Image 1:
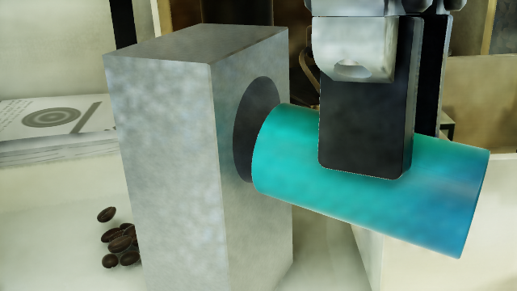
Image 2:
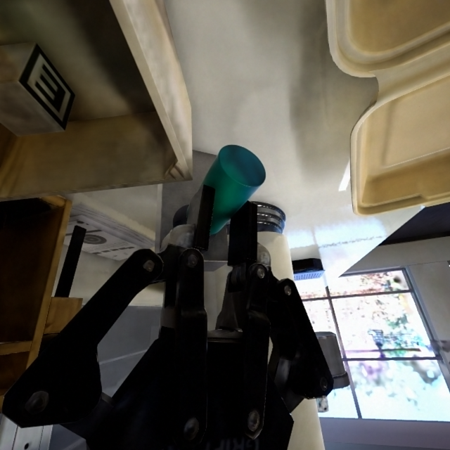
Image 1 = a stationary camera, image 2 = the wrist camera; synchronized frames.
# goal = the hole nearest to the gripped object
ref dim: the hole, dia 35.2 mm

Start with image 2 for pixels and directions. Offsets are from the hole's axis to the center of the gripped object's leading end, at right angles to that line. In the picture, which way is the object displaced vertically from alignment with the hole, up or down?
Up

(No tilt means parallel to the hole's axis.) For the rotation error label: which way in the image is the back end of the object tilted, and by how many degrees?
Right, 2°

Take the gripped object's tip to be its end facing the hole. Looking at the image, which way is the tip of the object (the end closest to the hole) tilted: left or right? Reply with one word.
left

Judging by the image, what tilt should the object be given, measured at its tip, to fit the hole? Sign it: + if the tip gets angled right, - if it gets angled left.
2°

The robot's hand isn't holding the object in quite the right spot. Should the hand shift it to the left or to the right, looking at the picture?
It should shift it to the left.

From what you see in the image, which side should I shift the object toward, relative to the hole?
The left

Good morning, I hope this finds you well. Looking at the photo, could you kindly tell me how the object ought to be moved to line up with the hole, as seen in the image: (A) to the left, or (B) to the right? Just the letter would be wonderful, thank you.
A

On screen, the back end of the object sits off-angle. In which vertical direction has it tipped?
Up

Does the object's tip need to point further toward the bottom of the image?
No
